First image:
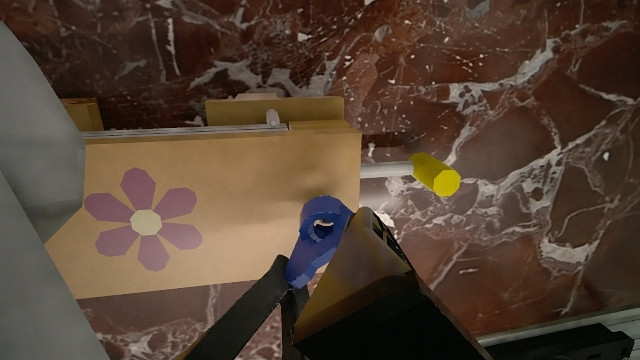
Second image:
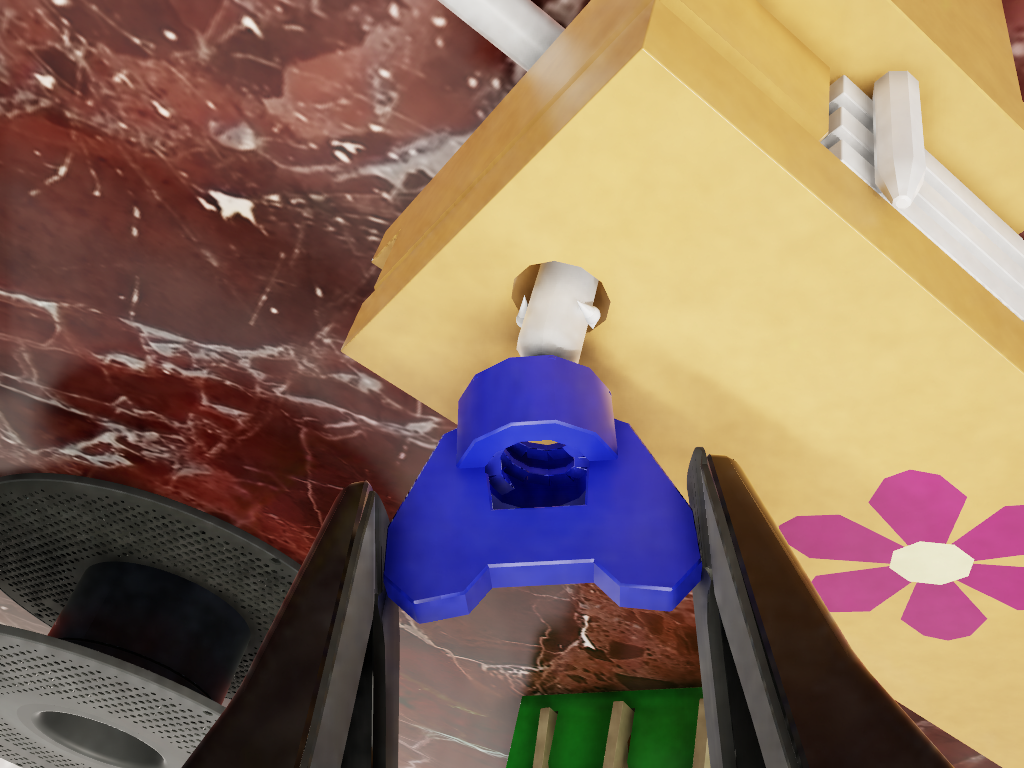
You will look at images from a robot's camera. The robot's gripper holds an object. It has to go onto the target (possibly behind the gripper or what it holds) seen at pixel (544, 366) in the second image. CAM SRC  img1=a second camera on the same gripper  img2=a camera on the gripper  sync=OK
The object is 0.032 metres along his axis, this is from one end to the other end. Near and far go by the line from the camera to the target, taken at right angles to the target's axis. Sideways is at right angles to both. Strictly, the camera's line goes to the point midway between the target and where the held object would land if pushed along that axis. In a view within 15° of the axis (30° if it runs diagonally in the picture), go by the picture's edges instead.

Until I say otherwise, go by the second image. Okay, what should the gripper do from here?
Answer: Swing the object's tail end 13° left and 5° away from the camera, pivoting on its leading end. Shift the object 0.5 cm toward the camera. Then guide it straight on.
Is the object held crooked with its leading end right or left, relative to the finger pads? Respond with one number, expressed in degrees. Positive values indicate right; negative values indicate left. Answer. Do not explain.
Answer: 1
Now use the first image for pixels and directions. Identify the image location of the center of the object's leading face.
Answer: (324, 214)
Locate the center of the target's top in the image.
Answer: (328, 218)
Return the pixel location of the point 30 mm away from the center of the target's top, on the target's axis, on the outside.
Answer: (342, 253)
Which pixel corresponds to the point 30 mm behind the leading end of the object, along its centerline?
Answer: (325, 263)
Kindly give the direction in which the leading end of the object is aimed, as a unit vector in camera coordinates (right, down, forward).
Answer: [-0.01, -0.51, 0.86]
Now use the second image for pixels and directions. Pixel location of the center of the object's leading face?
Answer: (535, 407)
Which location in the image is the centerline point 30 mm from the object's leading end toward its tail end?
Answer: (542, 593)
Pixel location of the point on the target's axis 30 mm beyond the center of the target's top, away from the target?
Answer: (493, 549)
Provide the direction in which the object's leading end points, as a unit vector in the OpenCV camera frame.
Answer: [-0.01, -0.72, 0.70]
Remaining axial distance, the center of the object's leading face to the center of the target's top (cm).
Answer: 0.4 cm
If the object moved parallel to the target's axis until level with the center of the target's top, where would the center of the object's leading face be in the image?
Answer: (540, 387)
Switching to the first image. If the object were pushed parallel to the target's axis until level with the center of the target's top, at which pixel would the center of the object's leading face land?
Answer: (322, 211)
